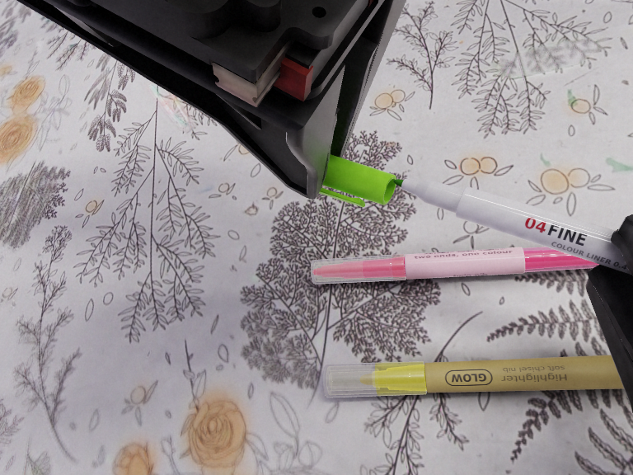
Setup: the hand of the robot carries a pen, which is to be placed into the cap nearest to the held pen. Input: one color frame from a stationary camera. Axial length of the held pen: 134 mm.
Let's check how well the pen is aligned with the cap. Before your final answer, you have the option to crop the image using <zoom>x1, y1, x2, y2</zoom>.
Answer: <zoom>330, 90, 470, 230</zoom>
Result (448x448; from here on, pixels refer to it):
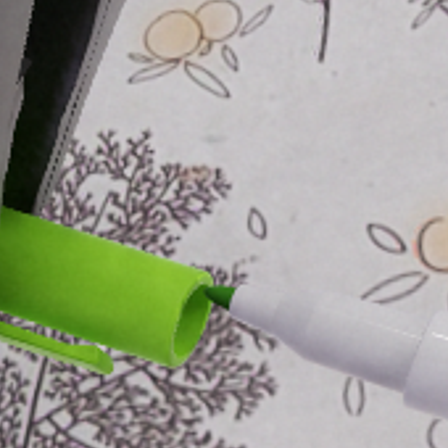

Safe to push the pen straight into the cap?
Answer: No. Shift the pen 3.5 mm toward the bottom of the picture and 5.2 mm away from the viewer. Then push it straight in.
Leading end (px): (204, 290)
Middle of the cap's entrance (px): (190, 320)
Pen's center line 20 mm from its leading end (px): (387, 347)
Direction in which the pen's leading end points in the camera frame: [-0.85, -0.33, 0.40]
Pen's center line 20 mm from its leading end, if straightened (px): (386, 348)
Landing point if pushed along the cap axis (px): (187, 284)
